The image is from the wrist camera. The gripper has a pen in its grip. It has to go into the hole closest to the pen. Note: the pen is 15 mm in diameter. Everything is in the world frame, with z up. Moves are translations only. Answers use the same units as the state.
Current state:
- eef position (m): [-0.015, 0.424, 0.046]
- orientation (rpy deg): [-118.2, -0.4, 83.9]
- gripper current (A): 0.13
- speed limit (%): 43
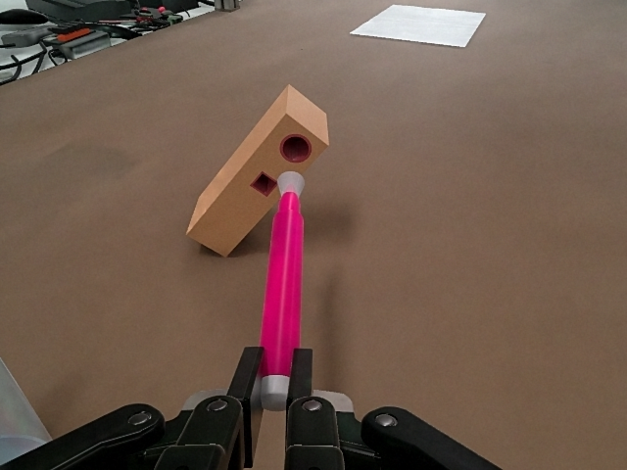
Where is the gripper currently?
[-0.015, 0.424, 0.046]
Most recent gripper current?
0.13 A
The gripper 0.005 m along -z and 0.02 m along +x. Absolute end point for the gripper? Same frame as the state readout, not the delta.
[0.005, 0.424, 0.041]
